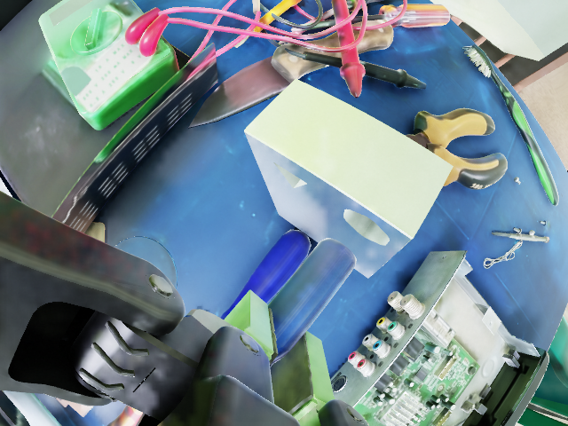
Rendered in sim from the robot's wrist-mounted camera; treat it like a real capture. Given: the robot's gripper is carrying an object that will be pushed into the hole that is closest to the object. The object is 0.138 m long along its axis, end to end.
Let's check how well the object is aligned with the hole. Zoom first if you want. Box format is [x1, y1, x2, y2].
[230, 190, 400, 360]
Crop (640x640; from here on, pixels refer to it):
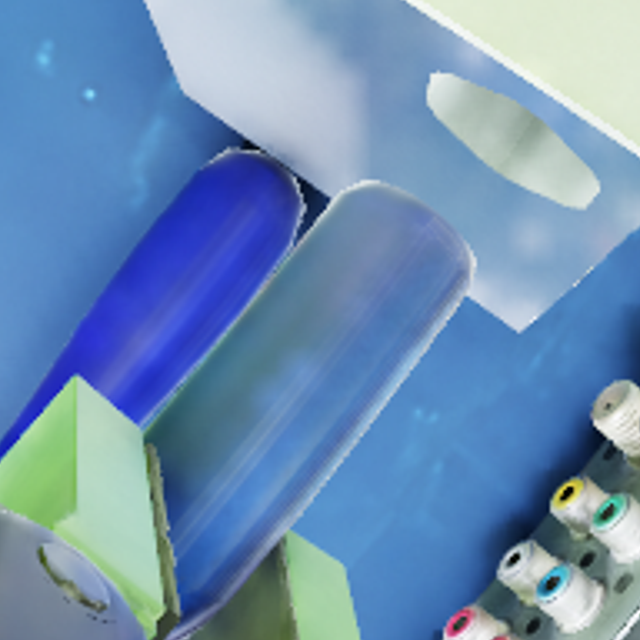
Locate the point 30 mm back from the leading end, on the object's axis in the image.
(221, 476)
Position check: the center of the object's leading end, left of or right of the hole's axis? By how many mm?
left, 2.5 mm
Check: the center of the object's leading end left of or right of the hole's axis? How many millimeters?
left, 2.5 mm
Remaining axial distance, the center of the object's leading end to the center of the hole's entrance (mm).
9.9 mm
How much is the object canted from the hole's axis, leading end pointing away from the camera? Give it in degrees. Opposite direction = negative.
+8
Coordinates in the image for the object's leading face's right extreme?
(480, 266)
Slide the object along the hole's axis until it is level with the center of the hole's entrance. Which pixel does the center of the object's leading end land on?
(479, 140)
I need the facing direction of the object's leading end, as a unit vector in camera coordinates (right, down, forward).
[0.63, -0.71, 0.33]
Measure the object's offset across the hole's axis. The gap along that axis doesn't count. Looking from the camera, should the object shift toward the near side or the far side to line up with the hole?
Near side
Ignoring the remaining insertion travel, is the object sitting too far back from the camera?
Yes.
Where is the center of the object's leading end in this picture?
(420, 221)
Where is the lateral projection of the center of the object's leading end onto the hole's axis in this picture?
(449, 228)
